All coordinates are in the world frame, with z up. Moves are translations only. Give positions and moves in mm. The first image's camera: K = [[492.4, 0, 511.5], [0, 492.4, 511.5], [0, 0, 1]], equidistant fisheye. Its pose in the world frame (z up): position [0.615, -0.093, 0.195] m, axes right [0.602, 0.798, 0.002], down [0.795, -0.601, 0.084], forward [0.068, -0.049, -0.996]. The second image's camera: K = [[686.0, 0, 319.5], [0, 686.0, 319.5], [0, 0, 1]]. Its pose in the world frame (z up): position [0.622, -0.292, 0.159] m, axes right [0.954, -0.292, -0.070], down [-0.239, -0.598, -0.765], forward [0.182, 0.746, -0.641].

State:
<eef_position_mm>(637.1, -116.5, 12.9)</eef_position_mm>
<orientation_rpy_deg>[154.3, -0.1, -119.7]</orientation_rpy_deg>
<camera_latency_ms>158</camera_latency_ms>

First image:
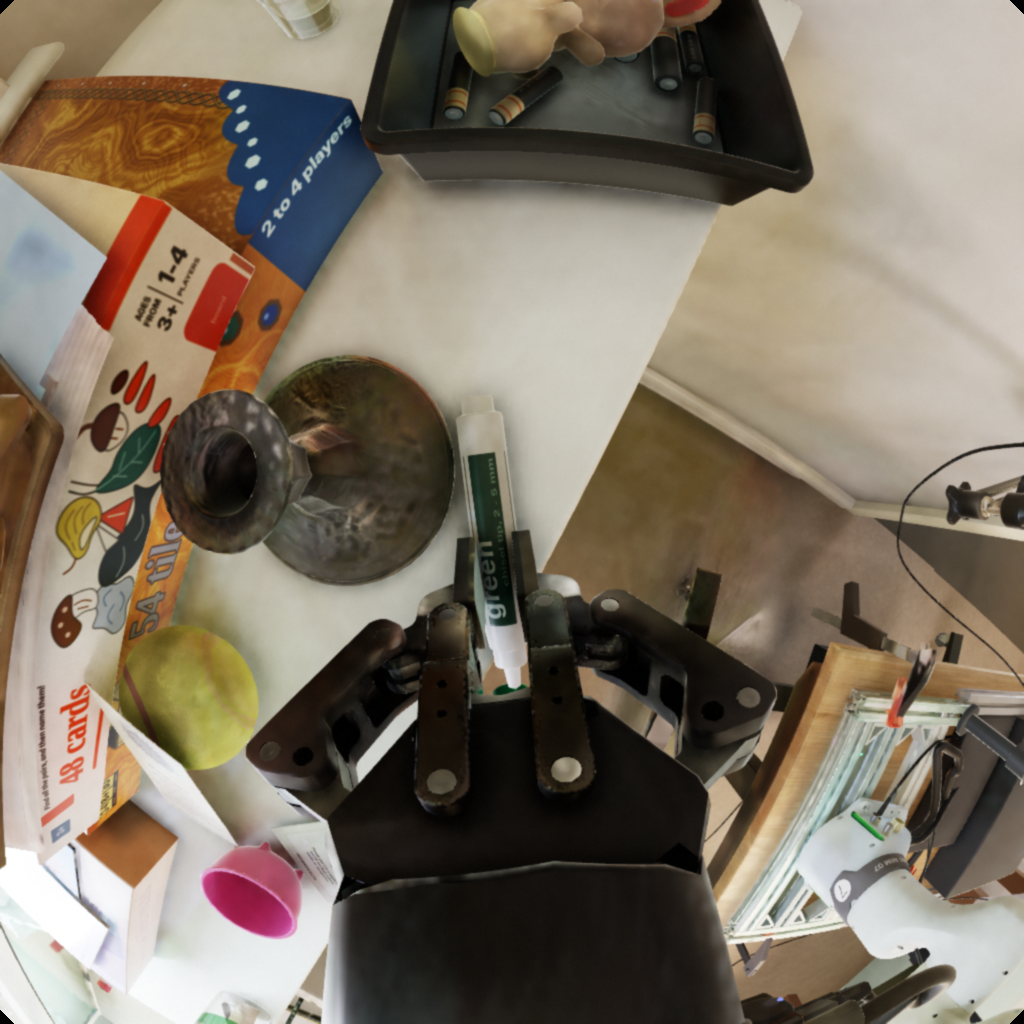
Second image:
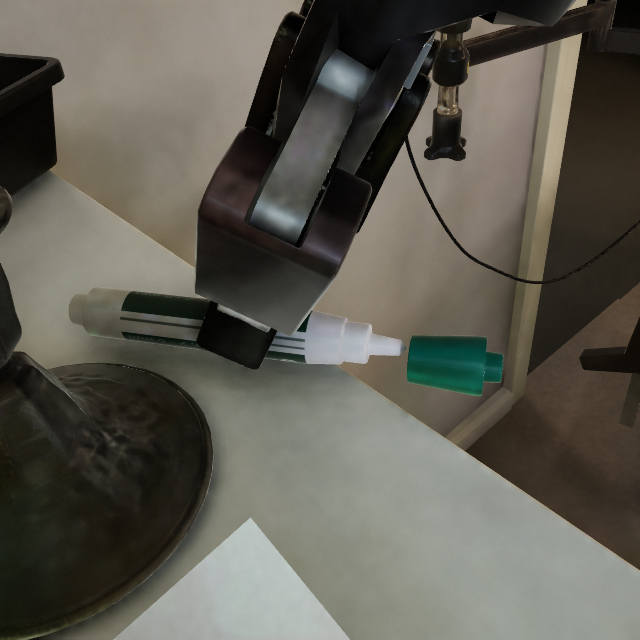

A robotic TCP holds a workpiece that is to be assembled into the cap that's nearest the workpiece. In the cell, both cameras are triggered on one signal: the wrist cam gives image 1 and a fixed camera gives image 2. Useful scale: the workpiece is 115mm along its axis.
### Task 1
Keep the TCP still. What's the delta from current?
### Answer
(0.0, 0.0, 0.0)
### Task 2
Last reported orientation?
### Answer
[154.3, -0.1, -119.7]
